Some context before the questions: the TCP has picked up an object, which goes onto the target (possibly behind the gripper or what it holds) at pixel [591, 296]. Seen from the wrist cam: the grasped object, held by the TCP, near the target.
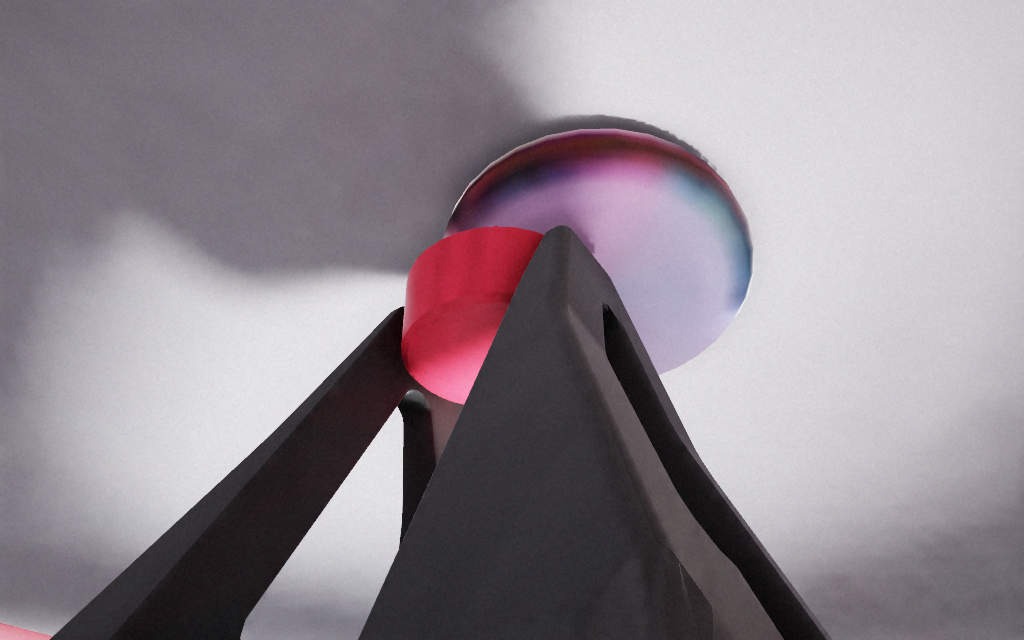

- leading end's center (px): (497, 291)
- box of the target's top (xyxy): [446, 170, 743, 389]
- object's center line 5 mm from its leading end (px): (497, 315)
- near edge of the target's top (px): (606, 169)
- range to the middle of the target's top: 12.0 cm
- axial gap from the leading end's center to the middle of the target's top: 0.41 cm
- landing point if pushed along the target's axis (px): (499, 275)
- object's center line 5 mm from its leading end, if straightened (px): (494, 312)
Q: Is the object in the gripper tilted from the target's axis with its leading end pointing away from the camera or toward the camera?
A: toward
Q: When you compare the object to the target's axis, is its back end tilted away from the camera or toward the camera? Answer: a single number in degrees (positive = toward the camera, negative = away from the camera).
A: -6.8
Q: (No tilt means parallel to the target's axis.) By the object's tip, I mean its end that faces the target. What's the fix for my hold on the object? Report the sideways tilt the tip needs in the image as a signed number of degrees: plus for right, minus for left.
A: 6.2°
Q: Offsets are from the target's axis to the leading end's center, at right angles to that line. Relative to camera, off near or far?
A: Near
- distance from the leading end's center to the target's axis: 1.65 cm
